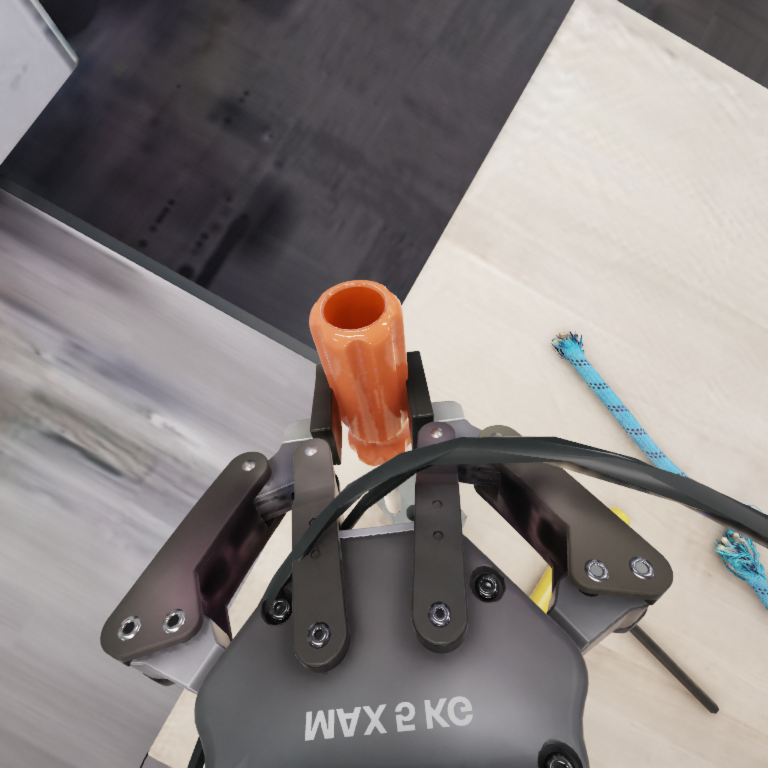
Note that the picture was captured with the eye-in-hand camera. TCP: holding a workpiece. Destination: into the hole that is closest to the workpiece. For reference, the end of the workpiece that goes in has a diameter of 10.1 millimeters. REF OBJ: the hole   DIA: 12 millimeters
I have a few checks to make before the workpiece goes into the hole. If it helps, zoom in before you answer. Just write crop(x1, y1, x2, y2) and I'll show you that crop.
crop(350, 460, 450, 560)
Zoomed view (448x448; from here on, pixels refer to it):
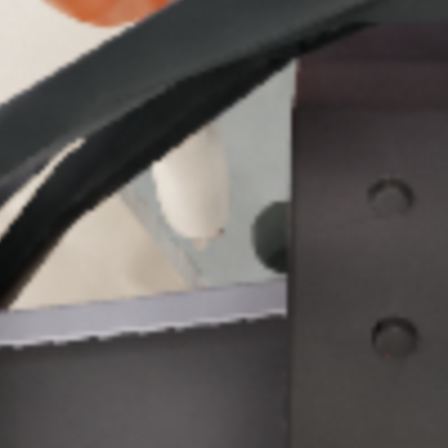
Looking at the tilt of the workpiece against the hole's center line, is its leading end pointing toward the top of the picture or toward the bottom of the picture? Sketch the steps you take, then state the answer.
Leading end at (204, 237)
50 mm back along its center line: (177, 107)
If it were straight, that would be at (177, 142)
The difference has a component of 35.7 px toward the top of the picture
At about 7.79 px/mm, that's 35.7 / 7.79 = 4.6 mm
Its rear end leans asin(4.6 / 50) = 5° that way, so its leading end points toward the bottom of the picture
Final answer: down
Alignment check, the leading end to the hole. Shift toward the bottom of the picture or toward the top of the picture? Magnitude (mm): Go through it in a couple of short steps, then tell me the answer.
Leading end at (204, 237), hole at (288, 236)
Gap along the axis ≈ 24.9 mm
Pushed straight in, it lands at (214, 275)
Its miss has a component of 36.6 px toward the bottom of the picture
Scale that way ≈ 6.37 px/mm
Offset = 36.6 / 6.37 = 5.7 mm
Final answer: up, 5.7 mm
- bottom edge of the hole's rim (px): (290, 275)
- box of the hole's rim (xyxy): [251, 199, 326, 275]
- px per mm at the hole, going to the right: 6.2
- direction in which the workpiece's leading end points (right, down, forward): [0.09, 0.58, 0.81]
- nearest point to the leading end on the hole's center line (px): (283, 197)
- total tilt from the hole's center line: 5°
